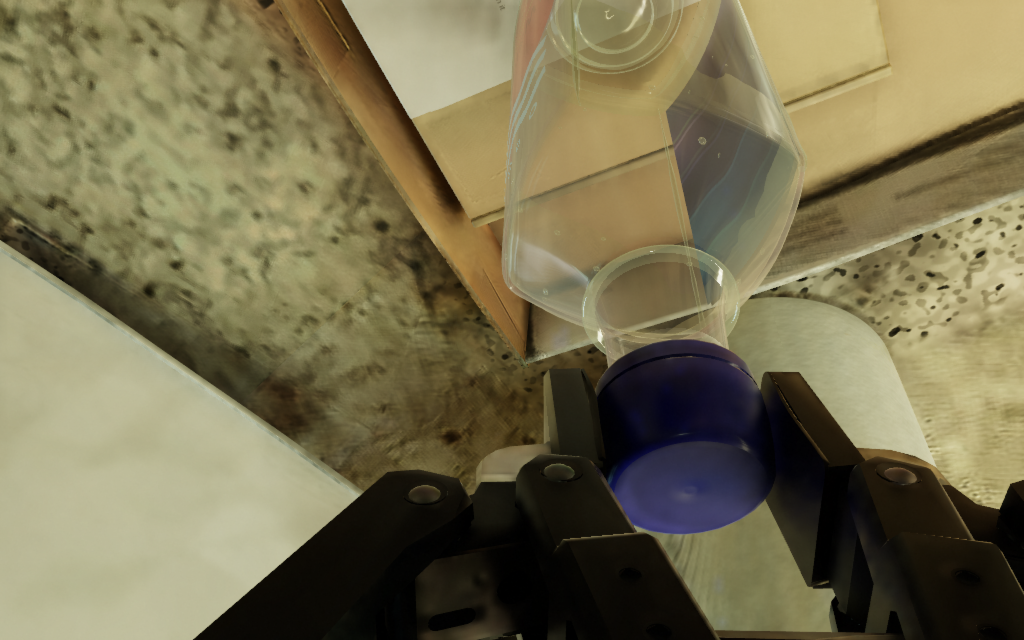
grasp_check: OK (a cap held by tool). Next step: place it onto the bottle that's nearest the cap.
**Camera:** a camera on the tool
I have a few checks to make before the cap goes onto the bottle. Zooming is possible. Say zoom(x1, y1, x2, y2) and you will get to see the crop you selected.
zoom(530, 270, 810, 550)
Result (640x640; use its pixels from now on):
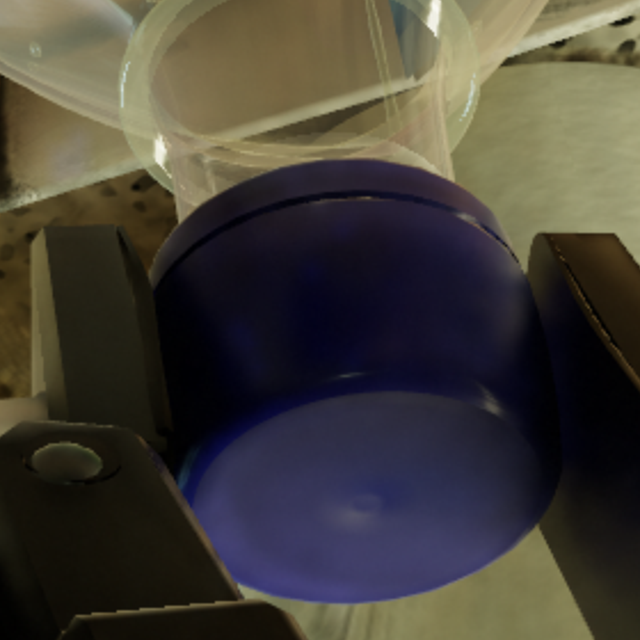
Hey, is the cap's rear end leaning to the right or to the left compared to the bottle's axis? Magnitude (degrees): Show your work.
Leading end at (326, 284)
20 mm back along its center line: (362, 484)
If it were straight, that would be at (356, 478)
The difference has a component of 5.5 px to the right
At about 13.74 px/mm, that's 5.5 / 13.74 = 0.4 mm
Its rear end leans asin(0.4 / 20) = 1° that way, so its leading end points to the left
Answer: right, 1°
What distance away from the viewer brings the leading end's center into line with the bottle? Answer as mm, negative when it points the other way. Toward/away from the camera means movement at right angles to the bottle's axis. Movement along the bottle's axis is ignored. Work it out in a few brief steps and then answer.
Leading end at (326, 284), bottle at (320, 237)
Gap along the axis ≈ 4.7 mm
Pushed straight on, it lands at (320, 243)
Its miss has a component of 6.1 px away from the viewer
Scale that way ≈ 8.65 px/mm
Offset = 6.1 / 8.65 = 0.7 mm
Answer: -0.7
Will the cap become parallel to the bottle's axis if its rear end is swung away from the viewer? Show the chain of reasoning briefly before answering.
If it were straight, the cap would be seen about 46° from end-on
It's seen about 48° from end-on
Its rear end leans 48 - 46 = 2° away from the viewer, so its leading end points toward the viewer
Answer: no
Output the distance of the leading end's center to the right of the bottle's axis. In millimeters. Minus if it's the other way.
-0.1
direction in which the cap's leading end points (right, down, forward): [0.00, -0.68, 0.73]
